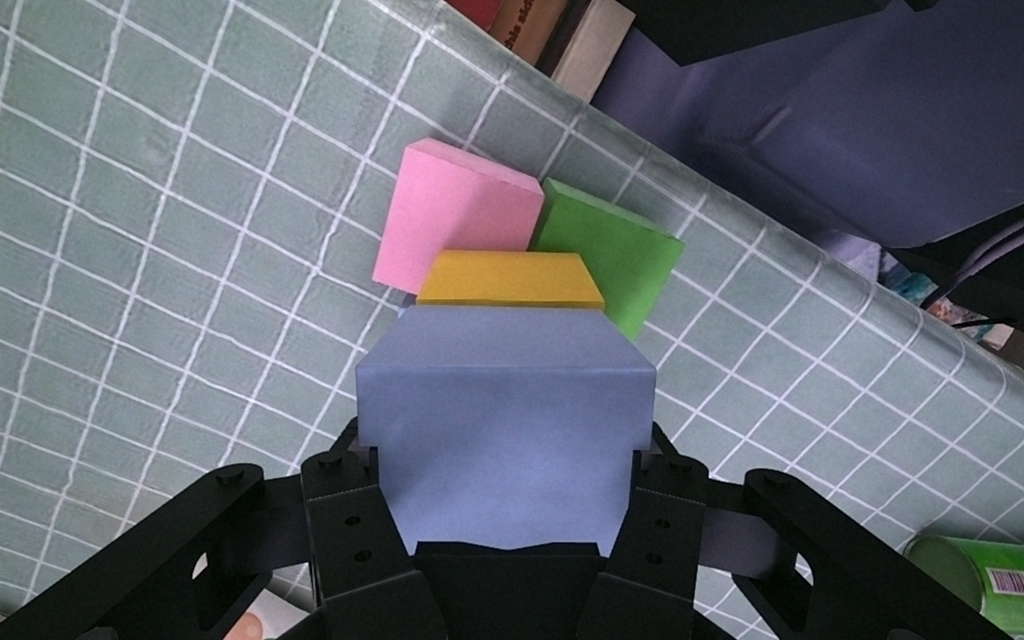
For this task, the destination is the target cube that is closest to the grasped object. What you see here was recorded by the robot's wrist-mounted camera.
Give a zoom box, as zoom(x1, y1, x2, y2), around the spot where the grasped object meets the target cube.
zoom(280, 210, 710, 640)
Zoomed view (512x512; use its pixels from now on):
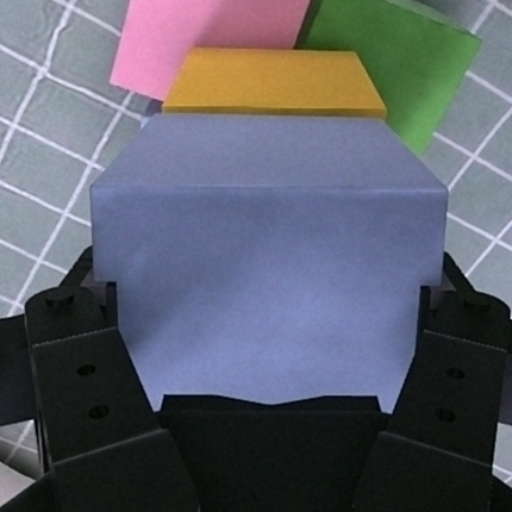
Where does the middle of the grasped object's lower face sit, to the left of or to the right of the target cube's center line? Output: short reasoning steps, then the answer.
Leading end at (267, 221), target cube at (272, 207)
Gap along the axis ≈ 8.4 mm
Pushed straight on, it lands at (267, 207)
Its miss has a component of 5.1 px to the left
Scale that way ≈ 3.01 px/mm
Offset = 5.1 / 3.01 = 1.7 mm
So: Left
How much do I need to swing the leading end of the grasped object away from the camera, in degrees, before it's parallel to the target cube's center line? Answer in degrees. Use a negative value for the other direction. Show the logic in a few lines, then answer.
Leading end at (267, 221)
50 mm back along its center line: (267, 300)
If it were straight, that would be at (268, 329)
The difference has a component of 27.1 px nearer to the camera
At about 3.38 px/mm, that's 27.1 / 3.38 = 8.0 mm
Its tail end leans asin(8.0 / 50) = 9° that way, so its leading end points further from the camera
So: -9
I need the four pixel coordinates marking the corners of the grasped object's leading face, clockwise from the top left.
(154, 111), (383, 116), (369, 321), (159, 317)
